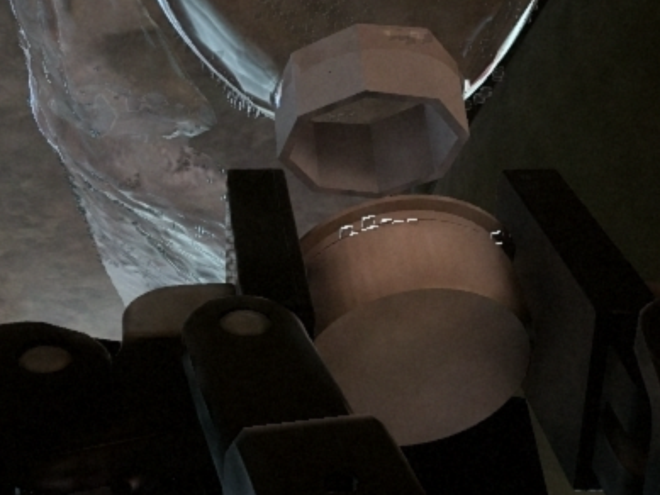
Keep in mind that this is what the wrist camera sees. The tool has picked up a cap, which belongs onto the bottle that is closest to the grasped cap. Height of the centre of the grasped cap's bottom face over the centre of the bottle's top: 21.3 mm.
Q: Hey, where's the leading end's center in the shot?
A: (393, 285)
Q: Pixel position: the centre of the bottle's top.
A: (372, 147)
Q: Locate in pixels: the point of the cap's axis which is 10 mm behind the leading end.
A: (411, 346)
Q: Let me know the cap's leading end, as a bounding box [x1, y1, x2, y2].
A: [268, 193, 518, 369]
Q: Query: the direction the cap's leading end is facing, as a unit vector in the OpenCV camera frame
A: [-0.06, -0.62, 0.79]
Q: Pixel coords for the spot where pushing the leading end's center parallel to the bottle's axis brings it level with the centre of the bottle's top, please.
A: (375, 143)
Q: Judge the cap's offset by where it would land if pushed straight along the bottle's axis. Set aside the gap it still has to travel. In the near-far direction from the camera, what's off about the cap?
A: It's too near the camera.
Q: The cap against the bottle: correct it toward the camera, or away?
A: away
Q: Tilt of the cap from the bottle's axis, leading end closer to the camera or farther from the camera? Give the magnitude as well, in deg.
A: farther, 15 degrees
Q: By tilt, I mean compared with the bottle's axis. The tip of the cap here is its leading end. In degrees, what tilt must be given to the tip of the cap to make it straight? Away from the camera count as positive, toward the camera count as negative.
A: -15°
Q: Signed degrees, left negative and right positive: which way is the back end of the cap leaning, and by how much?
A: +7°
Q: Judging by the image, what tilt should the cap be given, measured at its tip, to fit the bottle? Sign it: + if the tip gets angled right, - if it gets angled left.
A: 7°
